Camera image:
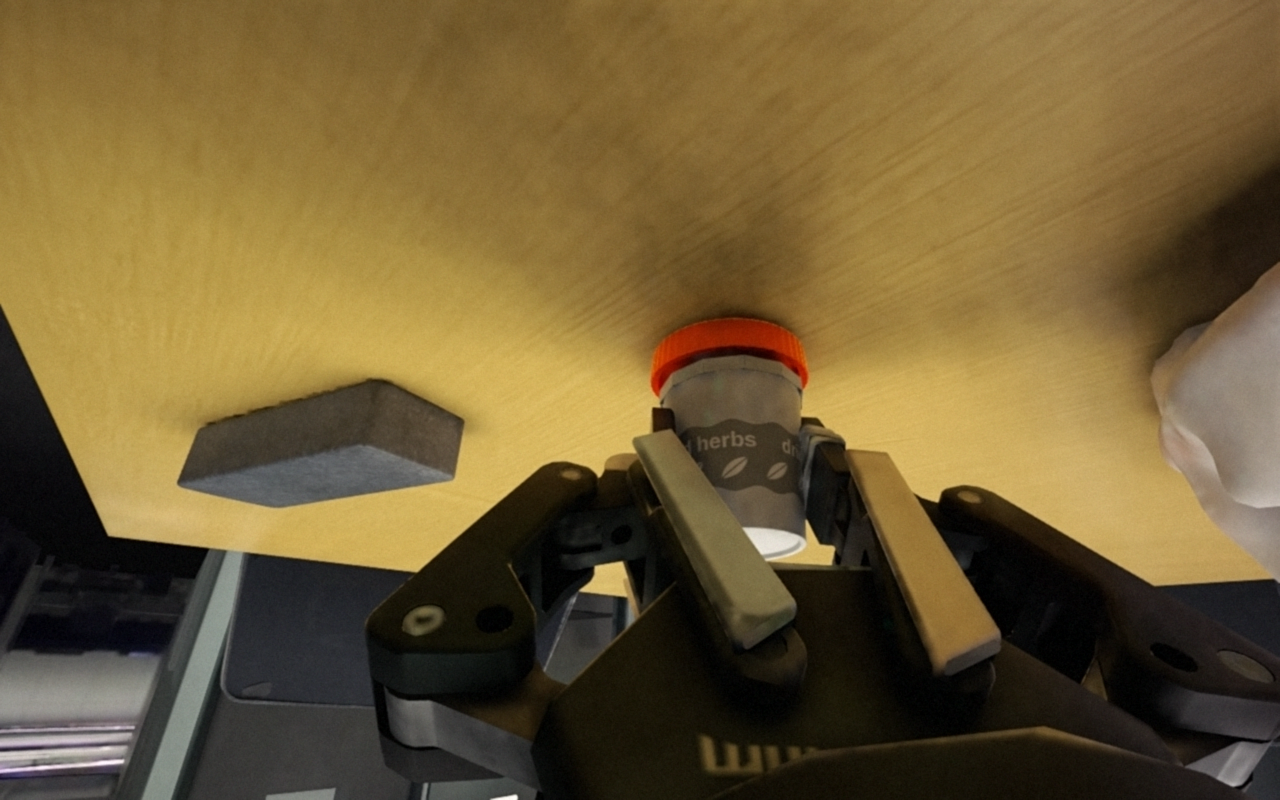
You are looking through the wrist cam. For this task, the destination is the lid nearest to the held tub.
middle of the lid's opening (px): [728, 385]
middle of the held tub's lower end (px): [730, 394]
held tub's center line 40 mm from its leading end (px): [737, 514]
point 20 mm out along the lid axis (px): [730, 441]
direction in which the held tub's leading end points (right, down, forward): [0.02, -0.87, 0.49]
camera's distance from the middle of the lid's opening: 18.8 cm
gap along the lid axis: 5 mm
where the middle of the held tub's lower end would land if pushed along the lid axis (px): [729, 380]
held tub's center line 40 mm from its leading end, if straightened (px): [735, 517]
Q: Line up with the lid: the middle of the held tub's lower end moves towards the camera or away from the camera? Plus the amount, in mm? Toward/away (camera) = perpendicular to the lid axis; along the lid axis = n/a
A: away, 3 mm
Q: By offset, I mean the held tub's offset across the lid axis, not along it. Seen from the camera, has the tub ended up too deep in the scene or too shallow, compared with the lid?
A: Too shallow
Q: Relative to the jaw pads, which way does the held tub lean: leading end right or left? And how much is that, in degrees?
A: left, 1°
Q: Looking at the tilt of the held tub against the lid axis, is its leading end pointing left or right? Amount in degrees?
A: left, 1°
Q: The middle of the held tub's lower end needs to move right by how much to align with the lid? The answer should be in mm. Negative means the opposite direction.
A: -1
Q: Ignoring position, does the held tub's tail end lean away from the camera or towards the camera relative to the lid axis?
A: towards
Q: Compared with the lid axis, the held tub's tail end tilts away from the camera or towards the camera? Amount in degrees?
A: towards, 4°
